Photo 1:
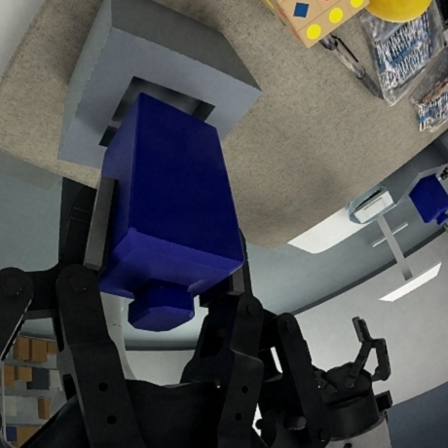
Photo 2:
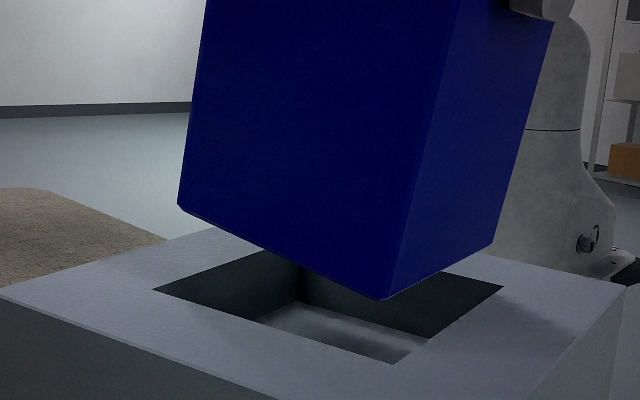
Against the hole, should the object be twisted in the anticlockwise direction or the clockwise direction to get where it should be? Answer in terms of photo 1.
anticlockwise
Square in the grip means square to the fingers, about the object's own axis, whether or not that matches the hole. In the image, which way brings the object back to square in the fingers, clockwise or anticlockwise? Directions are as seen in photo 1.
anticlockwise
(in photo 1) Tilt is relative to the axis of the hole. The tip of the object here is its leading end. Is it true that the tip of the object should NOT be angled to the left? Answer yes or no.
no
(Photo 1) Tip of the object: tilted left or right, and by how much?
Right by 7°
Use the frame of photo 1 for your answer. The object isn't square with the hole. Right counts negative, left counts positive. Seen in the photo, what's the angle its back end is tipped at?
7°
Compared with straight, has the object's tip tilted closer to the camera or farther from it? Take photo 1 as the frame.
Farther from the camera.
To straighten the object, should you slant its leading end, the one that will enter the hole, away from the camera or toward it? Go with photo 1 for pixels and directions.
toward
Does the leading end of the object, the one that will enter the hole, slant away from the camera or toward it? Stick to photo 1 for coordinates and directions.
away
